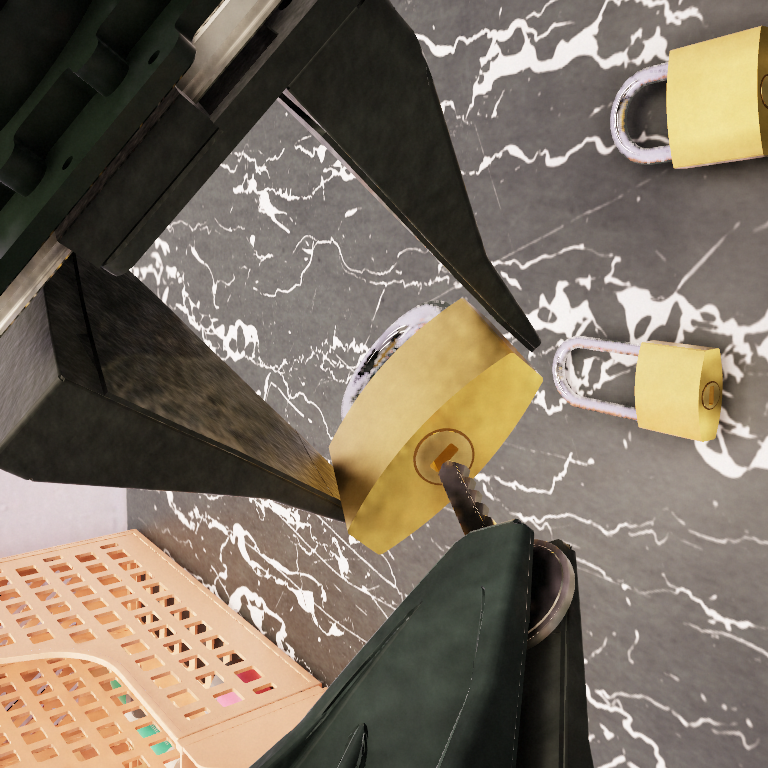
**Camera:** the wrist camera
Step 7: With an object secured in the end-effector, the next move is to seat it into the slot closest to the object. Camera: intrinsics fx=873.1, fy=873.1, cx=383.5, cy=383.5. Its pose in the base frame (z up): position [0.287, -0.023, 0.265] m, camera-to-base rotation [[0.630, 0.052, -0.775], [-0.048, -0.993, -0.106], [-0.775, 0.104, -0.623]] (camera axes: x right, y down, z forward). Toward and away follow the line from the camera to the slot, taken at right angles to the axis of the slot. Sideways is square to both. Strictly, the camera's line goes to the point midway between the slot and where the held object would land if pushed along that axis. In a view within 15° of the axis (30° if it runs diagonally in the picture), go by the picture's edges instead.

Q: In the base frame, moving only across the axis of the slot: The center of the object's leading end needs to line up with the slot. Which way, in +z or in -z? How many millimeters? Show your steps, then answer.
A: Move right ≈ 0.3 mm, along [0.55, 0.42, -0.72]
Move away from the camera ≈ 4.3 mm, along [0.02, -0.87, -0.49]
z: 0.3 × -0.72 + 4.3 × -0.49 = -2.3 mm
Answer: -z, 2.3 mm
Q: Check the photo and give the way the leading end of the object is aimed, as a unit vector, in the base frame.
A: [-0.81, 0.42, -0.40]
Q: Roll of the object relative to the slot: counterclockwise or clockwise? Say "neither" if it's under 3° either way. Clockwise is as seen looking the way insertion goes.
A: Clockwise
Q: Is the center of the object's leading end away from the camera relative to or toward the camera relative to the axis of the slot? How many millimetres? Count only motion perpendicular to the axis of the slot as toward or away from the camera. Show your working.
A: Leading end at (446, 465), slot at (444, 457)
Gap along the axis ≈ 10.8 mm
Pushed straight in, it lands at (433, 440)
Its miss has a component of 20.3 px toward the camera
Scale that way ≈ 4.71 px/mm
Offset = 20.3 / 4.71 = 4.3 mm
Answer: Toward, 4.3 mm
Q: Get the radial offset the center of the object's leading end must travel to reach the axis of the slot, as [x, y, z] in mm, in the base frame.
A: [0.2, -3.6, -2.3]
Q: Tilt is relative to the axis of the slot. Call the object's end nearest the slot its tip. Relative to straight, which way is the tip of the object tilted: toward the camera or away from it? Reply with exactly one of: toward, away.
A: toward
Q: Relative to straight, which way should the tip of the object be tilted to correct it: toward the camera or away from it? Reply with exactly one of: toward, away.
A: away
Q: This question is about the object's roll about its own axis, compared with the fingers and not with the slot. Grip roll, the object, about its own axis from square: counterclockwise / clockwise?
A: Clockwise
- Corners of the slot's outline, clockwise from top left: (450, 442), (459, 448), (438, 473), (428, 466)
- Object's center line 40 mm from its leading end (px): (526, 633)
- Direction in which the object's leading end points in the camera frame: [-0.22, -0.51, 0.84]
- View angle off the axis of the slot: 28°
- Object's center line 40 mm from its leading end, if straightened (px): (513, 593)
